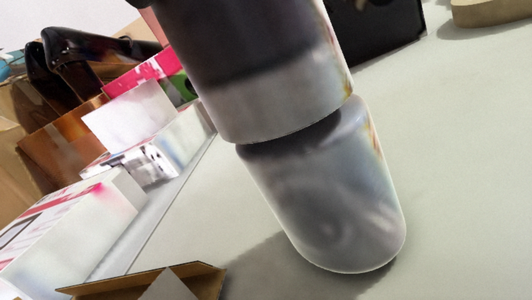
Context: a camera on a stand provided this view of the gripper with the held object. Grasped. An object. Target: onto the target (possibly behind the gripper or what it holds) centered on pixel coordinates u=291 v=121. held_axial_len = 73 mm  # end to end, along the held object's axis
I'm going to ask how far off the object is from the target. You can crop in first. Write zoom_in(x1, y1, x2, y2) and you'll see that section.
zoom_in(190, 0, 470, 280)
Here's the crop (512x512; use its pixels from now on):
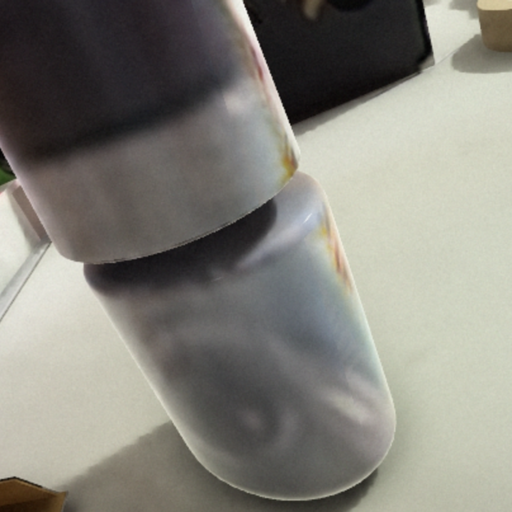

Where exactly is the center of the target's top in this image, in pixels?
(186, 221)

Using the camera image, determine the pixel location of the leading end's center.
(165, 197)

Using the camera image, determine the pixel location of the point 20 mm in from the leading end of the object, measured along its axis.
(112, 87)

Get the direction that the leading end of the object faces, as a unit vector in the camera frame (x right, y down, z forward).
[0.43, 0.80, 0.41]

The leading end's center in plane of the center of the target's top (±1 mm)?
no

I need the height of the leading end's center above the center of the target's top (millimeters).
5

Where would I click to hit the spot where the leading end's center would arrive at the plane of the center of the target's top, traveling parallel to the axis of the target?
(177, 223)

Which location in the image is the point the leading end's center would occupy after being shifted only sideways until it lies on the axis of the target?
(173, 195)

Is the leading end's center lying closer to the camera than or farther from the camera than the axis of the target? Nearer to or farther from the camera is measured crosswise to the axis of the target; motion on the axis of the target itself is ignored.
farther

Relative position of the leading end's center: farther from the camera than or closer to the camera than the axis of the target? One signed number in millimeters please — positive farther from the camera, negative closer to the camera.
+1

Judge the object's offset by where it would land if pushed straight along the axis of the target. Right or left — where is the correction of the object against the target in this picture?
Right
